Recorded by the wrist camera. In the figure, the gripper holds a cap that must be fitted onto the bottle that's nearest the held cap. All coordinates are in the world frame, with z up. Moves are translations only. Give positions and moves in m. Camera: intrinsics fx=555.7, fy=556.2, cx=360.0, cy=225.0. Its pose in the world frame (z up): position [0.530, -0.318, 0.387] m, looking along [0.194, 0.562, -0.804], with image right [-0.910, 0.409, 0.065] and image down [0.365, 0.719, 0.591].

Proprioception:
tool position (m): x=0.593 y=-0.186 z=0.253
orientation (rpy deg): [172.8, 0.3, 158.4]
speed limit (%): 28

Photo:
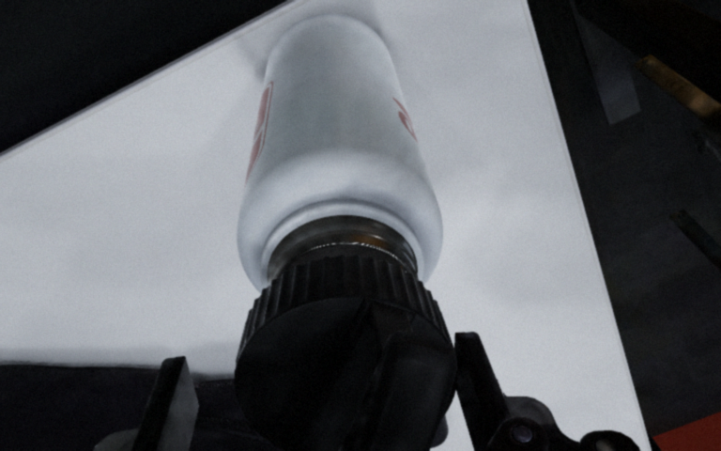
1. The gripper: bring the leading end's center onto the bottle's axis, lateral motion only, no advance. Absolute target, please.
x=0.595 y=-0.180 z=0.253
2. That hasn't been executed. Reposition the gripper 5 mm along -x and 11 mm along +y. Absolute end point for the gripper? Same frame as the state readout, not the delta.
x=0.588 y=-0.175 z=0.253
